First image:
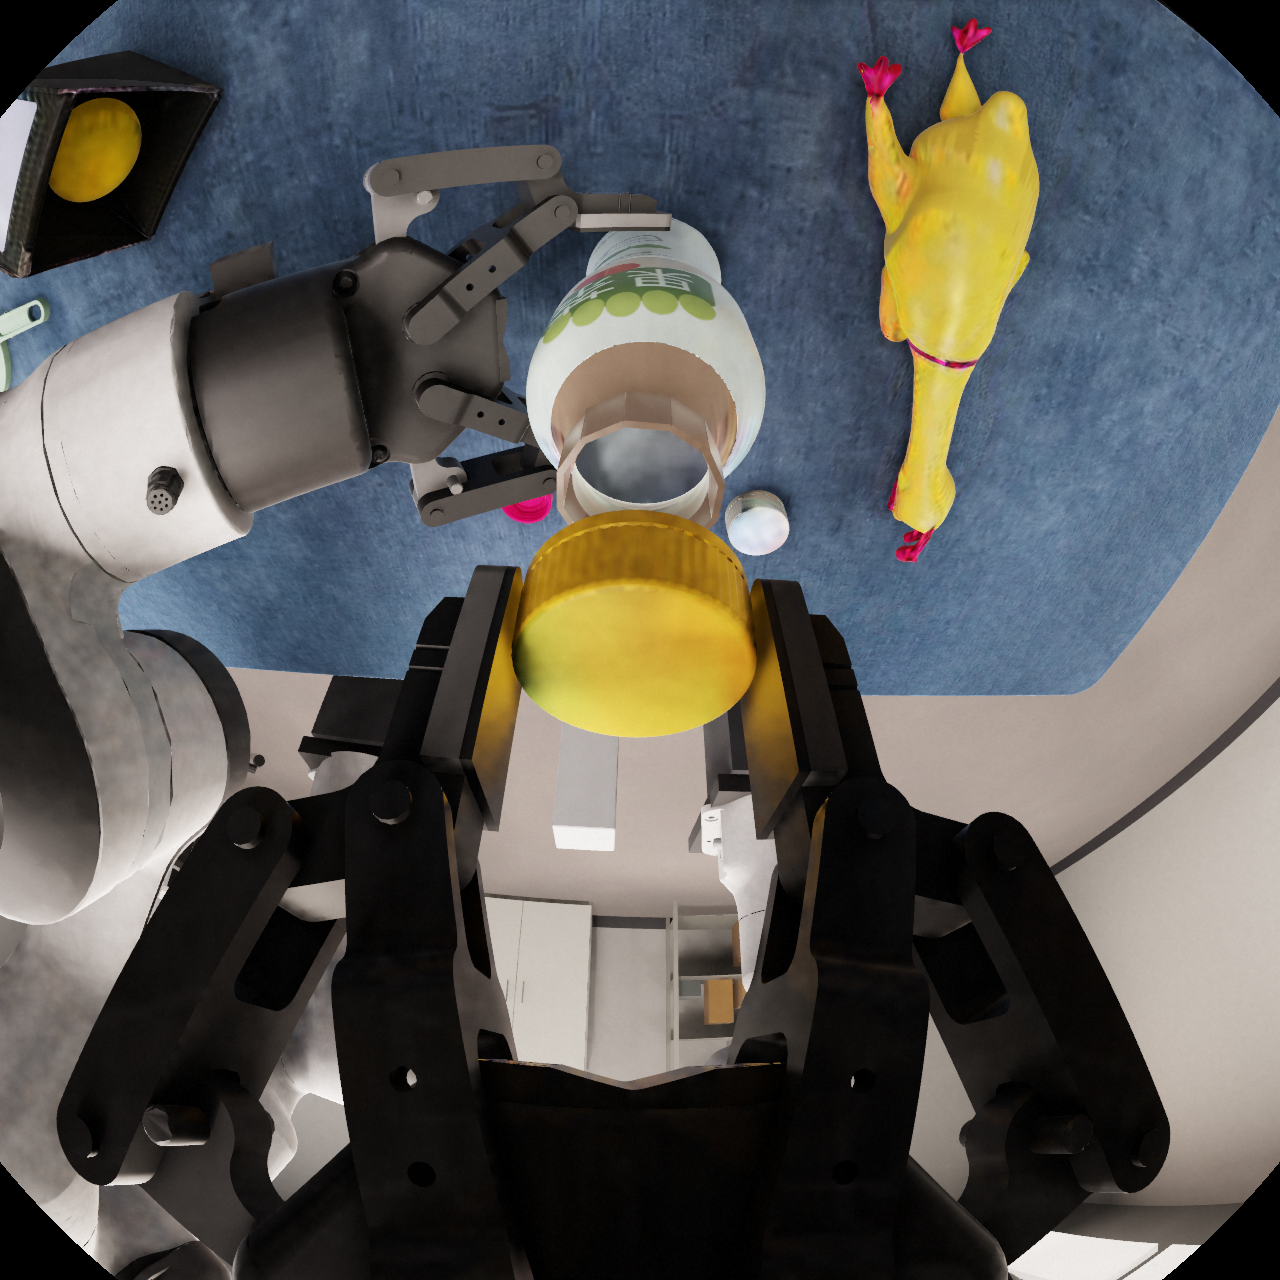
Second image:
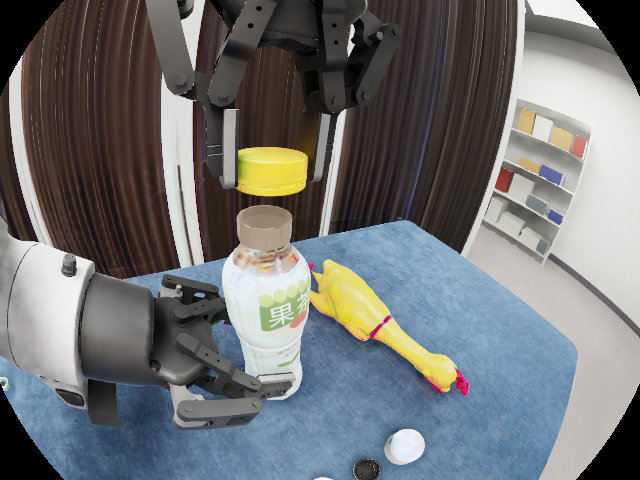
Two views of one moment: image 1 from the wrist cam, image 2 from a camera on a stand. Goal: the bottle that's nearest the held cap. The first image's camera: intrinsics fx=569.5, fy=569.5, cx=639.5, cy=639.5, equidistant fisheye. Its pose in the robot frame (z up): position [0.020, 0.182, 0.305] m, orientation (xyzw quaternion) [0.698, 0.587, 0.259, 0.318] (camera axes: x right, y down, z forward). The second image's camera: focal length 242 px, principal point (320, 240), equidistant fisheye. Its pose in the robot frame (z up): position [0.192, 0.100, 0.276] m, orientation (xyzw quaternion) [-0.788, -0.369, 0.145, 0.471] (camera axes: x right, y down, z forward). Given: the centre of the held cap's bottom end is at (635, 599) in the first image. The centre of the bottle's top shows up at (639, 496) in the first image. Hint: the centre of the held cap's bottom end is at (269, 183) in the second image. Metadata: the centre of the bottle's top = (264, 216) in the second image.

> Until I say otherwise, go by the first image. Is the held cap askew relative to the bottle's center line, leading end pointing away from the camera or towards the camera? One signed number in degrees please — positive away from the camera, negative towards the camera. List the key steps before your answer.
If it were straight, the held cap would be seen about 44° from end-on
It's seen about 44° from end-on
Its back end leans 44 - 44 = 0°
Final answer: 0

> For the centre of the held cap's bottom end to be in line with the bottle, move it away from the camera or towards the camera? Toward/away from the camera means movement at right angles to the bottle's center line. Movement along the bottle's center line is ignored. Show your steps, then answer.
The first image: leading end at (635, 599), bottle at (639, 496)
The second image: leading end at (269, 183), bottle at (264, 216)
Let g be the gap along the axis, d the offset away from the first image's camera, and s the offset to the right in the first image
s ≈ -0.3 mm
In the first image it looks 18.0 mm out along the axis: 0.56 g + 0.83 d = 18.0
In the second image it looks 17.7 mm out along the axis: 0.9 g - 0.41 d + 0.16 s = 17.7
Solving: g = 22.6 mm, d = 6.4 mm
Final answer: towards

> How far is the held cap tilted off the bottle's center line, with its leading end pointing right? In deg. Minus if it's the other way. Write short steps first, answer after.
Leading end at (635, 599)
10 mm back along its center line: (634, 642)
If it were straight, that would be at (634, 642)
The difference has a component of 0.1 px left
At about 6.15 px/mm, that's 0.1 / 6.15 = 0.0 mm
Its back end leans asin(0.0 / 10) = 0° that way
Final answer: 0
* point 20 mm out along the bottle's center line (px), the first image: (638, 561)
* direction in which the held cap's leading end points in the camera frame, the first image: [0.01, -0.75, 0.66]
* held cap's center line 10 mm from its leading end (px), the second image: (269, 165)
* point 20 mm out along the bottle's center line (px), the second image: (265, 184)
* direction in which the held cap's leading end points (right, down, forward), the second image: [-0.11, 0.85, 0.51]
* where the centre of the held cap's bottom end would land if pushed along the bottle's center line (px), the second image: (268, 220)
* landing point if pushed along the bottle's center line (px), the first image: (637, 522)
